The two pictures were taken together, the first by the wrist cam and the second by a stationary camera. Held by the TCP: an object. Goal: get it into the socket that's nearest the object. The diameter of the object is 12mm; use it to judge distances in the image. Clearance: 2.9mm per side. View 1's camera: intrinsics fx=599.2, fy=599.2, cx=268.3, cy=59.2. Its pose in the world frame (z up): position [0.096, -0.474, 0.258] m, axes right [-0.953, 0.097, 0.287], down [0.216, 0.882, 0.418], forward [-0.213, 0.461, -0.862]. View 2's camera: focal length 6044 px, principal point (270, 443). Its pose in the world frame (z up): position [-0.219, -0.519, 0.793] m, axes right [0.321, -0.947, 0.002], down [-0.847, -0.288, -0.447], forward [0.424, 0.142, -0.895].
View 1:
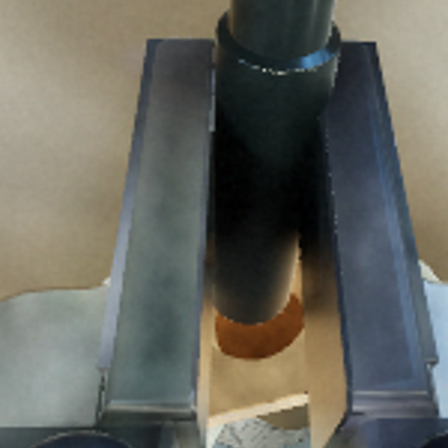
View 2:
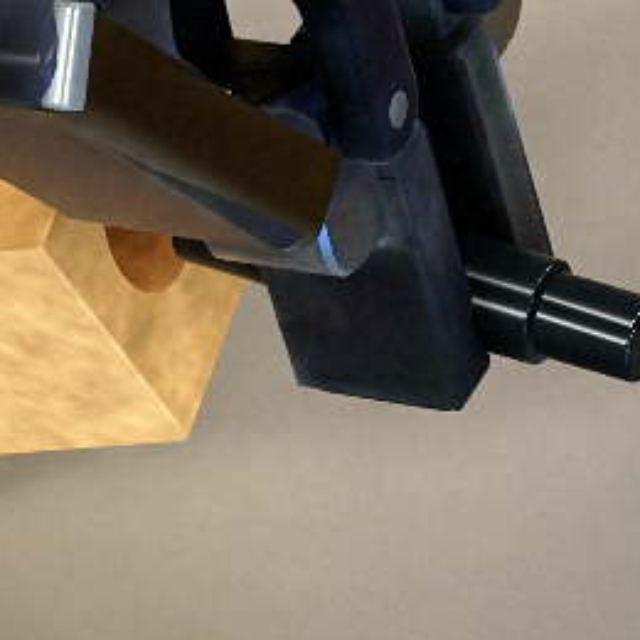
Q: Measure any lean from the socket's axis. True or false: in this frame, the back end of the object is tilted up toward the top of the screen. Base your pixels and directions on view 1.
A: True
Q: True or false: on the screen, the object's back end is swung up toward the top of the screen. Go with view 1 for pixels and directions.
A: True
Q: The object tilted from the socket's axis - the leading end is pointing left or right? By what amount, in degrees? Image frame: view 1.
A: Left, 6°
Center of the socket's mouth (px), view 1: (251, 293)
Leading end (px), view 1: (248, 284)
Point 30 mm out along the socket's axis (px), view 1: (237, 241)
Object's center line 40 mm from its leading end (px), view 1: (275, 67)
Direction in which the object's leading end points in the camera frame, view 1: [-0.09, 0.78, 0.63]
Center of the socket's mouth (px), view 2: (147, 214)
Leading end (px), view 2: (195, 209)
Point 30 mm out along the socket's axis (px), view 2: (373, 192)
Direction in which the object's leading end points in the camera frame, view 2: [-0.88, -0.27, 0.40]
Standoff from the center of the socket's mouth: 6.5 mm
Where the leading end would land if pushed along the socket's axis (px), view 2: (147, 214)
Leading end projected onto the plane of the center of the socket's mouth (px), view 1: (251, 293)
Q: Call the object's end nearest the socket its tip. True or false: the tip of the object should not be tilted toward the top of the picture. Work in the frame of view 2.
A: True
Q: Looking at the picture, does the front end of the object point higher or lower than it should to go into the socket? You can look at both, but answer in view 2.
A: higher
